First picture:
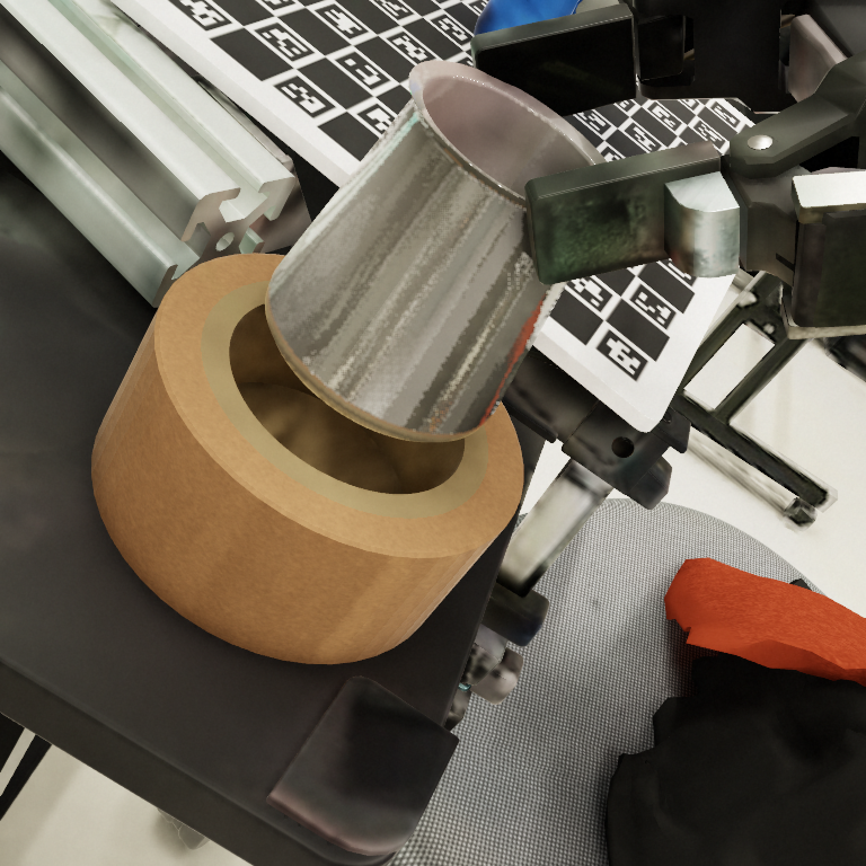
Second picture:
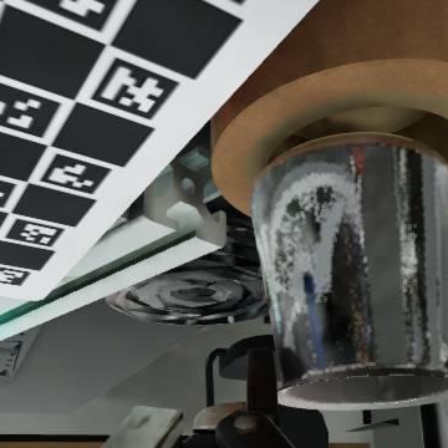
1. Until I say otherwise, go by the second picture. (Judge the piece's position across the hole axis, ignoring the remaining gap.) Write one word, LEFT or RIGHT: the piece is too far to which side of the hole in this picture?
LEFT
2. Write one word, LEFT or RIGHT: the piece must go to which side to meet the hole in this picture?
RIGHT
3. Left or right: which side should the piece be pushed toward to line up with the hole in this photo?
right
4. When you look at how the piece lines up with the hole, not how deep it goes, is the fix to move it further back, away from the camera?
Yes
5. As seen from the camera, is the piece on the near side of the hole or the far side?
near
